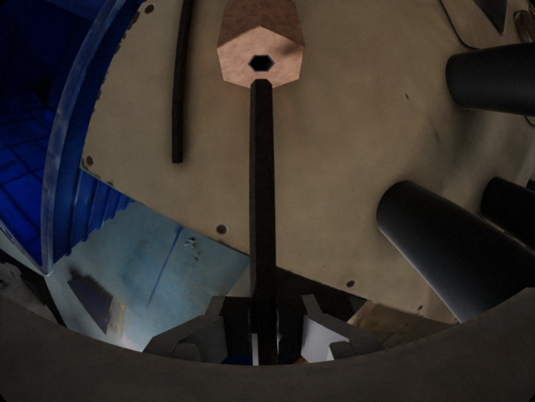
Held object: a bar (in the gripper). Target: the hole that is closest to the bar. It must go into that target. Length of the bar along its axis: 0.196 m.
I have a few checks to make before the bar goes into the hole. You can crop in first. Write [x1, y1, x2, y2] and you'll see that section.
[220, 30, 320, 130]
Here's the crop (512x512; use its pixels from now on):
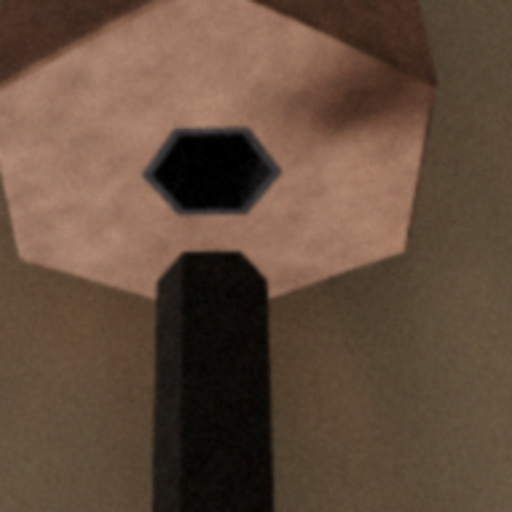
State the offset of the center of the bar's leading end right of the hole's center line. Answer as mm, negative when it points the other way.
-0.2
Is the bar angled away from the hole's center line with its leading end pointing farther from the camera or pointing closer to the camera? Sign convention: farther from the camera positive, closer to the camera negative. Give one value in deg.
-5
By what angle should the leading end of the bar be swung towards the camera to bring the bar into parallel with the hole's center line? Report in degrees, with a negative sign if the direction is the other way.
-5
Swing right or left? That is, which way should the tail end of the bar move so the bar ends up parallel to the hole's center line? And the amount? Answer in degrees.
1 degree right
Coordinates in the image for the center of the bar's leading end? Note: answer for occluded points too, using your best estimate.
(212, 280)
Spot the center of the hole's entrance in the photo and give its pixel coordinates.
(212, 172)
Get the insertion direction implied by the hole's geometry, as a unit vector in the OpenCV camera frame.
[-0.03, -0.97, 0.22]
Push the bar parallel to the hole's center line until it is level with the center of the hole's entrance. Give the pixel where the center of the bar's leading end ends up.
(210, 172)
